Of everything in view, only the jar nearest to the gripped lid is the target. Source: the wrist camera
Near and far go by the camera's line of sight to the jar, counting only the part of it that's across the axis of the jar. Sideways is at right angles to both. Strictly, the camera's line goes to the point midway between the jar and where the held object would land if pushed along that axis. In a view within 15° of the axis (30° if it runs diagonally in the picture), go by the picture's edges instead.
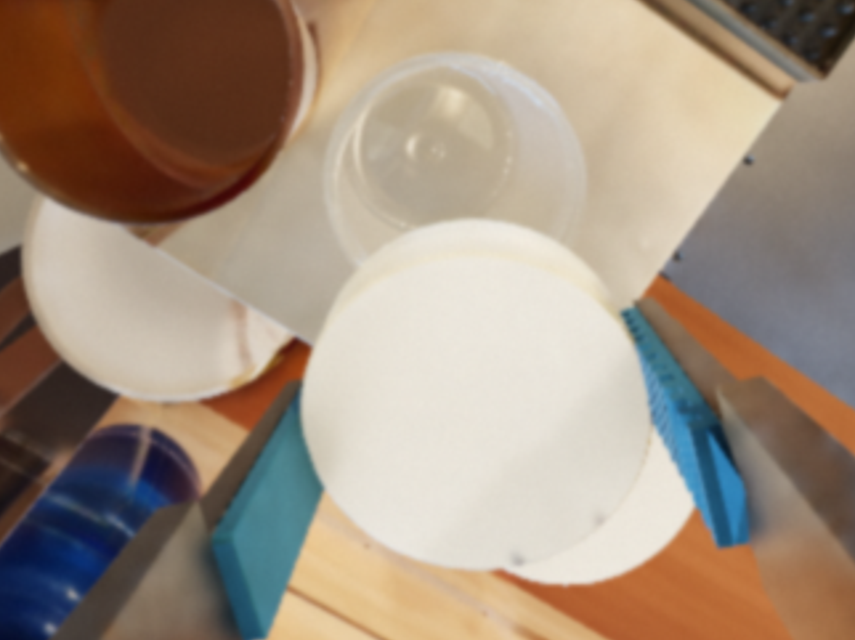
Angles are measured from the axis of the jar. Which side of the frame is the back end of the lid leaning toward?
Left
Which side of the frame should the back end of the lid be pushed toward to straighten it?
Right
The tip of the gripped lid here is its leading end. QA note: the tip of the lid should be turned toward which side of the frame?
Left
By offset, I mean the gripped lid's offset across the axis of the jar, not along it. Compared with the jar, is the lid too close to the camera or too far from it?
Too far
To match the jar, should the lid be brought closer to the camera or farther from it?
Closer
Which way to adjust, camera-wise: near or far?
Near.
